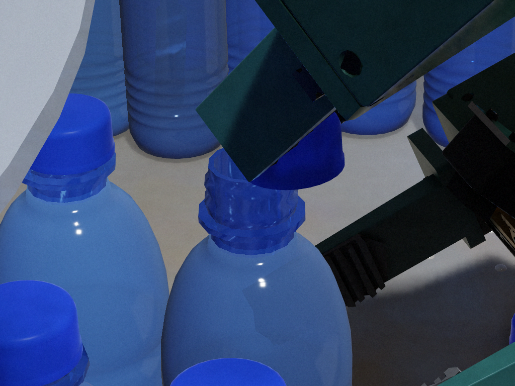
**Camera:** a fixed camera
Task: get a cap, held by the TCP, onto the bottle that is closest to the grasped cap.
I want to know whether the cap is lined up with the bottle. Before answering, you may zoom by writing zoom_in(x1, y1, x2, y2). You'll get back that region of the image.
zoom_in(130, 20, 390, 280)
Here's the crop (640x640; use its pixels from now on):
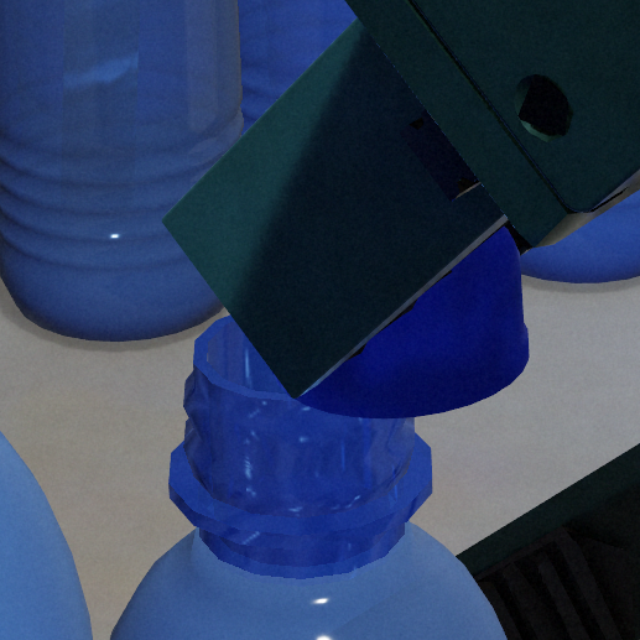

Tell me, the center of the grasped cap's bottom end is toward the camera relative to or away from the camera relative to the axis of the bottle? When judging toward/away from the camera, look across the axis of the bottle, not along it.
toward

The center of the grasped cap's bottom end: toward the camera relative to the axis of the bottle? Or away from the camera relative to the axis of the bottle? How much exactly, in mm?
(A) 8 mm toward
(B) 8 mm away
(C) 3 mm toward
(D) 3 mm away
A

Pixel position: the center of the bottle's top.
(296, 349)

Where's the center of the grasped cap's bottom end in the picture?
(400, 358)

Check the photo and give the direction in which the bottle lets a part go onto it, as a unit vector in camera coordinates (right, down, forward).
[0.03, 0.87, 0.50]

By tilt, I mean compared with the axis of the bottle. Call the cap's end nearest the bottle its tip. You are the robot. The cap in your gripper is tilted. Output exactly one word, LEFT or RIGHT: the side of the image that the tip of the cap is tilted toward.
RIGHT

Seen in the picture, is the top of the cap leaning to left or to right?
left

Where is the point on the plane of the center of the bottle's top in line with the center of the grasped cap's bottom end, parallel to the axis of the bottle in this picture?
(401, 380)

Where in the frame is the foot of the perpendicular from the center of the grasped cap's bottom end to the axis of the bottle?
(295, 327)

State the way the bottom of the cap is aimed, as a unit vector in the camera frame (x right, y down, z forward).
[0.08, 0.88, 0.46]

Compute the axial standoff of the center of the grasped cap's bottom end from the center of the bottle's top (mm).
3 mm

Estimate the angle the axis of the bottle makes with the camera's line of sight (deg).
61°
